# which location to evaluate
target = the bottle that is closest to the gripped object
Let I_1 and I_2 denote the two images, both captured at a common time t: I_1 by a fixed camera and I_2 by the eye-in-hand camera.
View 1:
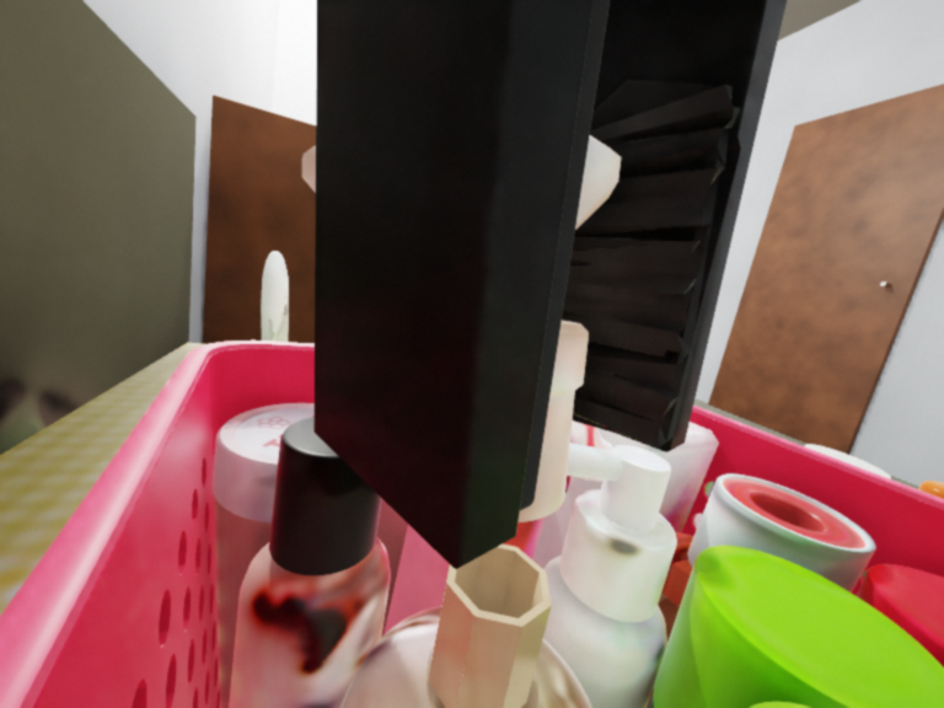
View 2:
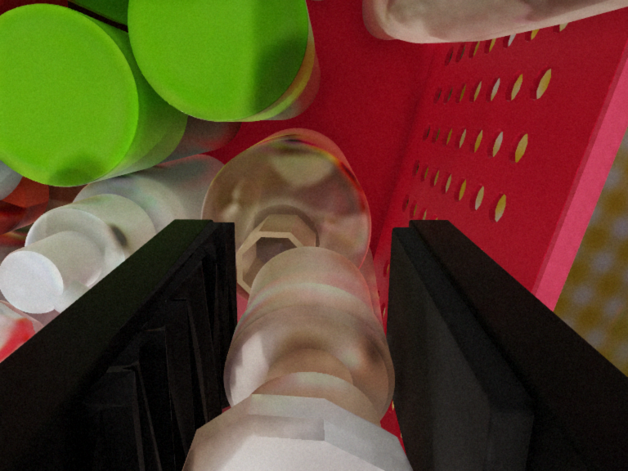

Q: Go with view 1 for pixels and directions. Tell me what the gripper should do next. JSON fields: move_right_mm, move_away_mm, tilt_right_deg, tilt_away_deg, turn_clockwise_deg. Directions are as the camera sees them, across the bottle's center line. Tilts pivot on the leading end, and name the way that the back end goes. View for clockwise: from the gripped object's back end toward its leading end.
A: {"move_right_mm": 5.3, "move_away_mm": 8.3, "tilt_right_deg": 4, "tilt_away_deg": -2, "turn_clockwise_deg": 0}
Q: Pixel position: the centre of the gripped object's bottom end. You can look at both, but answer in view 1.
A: (486, 476)
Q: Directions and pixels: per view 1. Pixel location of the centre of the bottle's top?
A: (498, 576)
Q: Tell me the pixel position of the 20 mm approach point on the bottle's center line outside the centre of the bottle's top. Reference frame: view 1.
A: (519, 479)
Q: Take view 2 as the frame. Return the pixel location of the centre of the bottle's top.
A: (274, 269)
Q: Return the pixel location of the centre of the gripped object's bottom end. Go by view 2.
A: (309, 303)
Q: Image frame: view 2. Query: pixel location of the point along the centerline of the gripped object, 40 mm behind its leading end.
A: (298, 462)
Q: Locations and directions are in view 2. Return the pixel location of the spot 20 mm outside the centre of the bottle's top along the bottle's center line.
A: (262, 300)
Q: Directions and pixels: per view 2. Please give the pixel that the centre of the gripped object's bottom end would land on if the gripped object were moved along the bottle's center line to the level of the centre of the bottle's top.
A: (314, 266)
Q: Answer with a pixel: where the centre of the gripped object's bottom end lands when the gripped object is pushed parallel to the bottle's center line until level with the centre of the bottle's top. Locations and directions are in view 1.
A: (461, 604)
